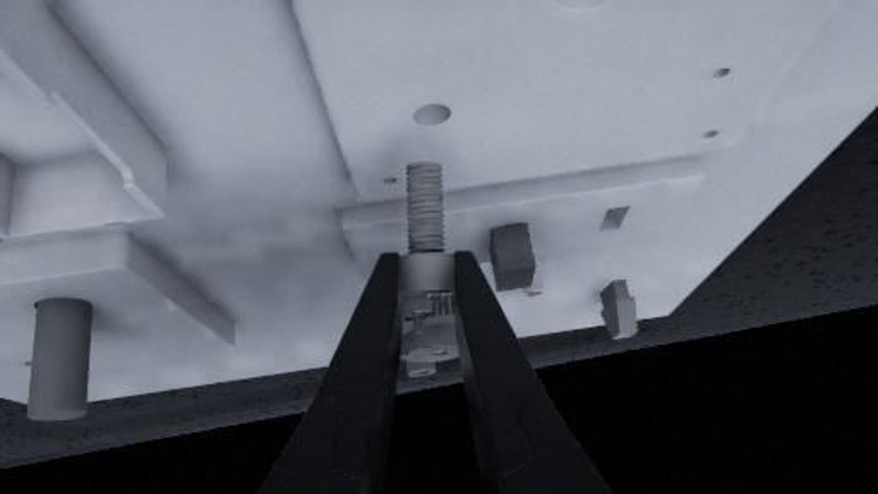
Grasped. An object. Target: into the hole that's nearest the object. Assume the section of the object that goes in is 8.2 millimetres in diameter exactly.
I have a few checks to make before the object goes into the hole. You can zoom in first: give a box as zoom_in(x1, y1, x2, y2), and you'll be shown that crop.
zoom_in(260, 40, 510, 290)
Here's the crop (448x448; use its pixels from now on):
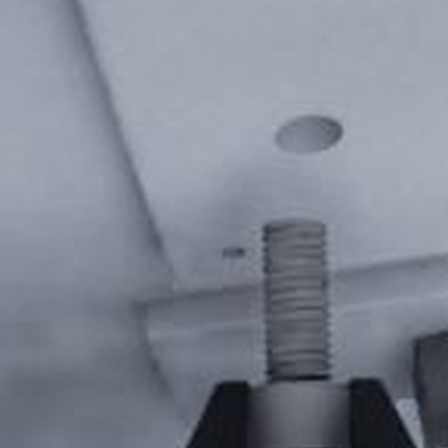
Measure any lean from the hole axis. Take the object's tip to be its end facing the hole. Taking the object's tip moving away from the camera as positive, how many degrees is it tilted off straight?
-15°
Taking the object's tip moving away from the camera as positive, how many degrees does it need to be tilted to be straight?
15°
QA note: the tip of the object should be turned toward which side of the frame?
Left
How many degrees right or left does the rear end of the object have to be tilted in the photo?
7° right.
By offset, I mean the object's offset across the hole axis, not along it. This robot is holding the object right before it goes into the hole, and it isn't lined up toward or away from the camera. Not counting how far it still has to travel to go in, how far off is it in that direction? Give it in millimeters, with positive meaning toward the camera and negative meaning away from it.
+3.2 mm
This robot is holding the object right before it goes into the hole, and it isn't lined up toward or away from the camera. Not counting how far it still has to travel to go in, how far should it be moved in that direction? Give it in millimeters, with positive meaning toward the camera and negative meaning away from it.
-3.2 mm
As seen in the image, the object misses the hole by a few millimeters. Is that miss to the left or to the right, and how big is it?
To the left, 3.6 mm
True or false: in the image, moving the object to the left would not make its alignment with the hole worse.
False
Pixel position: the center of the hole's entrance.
(308, 136)
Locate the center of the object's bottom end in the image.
(294, 226)
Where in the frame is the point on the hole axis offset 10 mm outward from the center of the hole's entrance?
(319, 201)
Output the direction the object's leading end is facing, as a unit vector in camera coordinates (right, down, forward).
[-0.03, -0.99, 0.13]
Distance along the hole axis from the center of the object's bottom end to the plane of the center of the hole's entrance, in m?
0.0149 m
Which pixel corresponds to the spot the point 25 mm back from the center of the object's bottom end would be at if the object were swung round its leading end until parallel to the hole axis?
(323, 412)
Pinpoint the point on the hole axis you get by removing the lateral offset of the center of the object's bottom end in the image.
(324, 234)
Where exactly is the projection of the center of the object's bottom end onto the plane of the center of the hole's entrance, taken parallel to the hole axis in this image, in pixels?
(279, 127)
